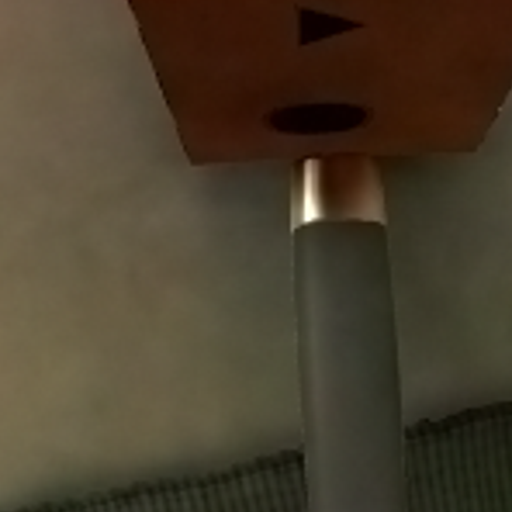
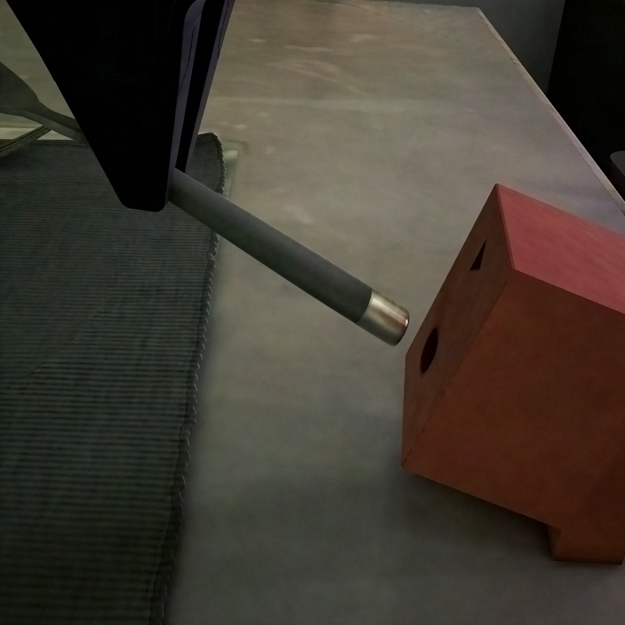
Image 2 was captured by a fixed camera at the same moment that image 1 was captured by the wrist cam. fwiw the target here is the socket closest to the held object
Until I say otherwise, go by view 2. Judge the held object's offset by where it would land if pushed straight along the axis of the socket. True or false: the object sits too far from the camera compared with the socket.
False
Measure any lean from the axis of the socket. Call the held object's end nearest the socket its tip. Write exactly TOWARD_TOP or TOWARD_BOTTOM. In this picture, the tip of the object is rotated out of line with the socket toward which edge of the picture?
TOWARD_BOTTOM
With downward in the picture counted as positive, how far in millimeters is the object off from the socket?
-3 mm
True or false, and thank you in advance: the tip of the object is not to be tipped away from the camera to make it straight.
True
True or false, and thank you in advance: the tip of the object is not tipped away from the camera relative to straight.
False
